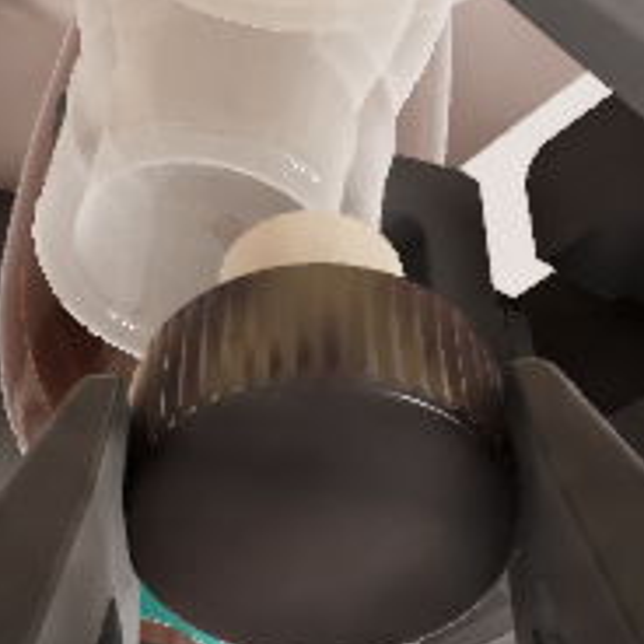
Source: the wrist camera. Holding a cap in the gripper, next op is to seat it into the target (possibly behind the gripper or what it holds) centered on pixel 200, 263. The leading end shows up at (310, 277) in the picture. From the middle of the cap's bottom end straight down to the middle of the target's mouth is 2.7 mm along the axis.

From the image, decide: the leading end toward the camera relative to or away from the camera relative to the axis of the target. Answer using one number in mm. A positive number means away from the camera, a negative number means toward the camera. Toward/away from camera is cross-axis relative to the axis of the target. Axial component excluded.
-3.5

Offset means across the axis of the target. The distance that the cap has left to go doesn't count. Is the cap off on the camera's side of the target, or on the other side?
the camera's side

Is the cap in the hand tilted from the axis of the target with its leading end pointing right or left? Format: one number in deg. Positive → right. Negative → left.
-6

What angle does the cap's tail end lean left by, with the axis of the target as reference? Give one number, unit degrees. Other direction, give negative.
-6

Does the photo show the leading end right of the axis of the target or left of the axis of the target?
Right

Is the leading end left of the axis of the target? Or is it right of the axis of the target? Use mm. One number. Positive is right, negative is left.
9.4

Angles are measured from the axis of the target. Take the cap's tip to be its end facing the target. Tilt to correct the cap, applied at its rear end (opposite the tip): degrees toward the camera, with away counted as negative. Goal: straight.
-8°
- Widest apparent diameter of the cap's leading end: 184 px
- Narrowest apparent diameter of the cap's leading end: 142 px
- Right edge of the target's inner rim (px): (331, 286)
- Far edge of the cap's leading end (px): (298, 346)
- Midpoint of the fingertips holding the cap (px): (316, 430)
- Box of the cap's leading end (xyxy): [218, 203, 402, 346]
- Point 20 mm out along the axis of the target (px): (161, 452)
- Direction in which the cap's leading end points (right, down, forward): [0.01, -0.52, 0.85]
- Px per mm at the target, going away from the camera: 8.0
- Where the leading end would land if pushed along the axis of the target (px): (313, 254)
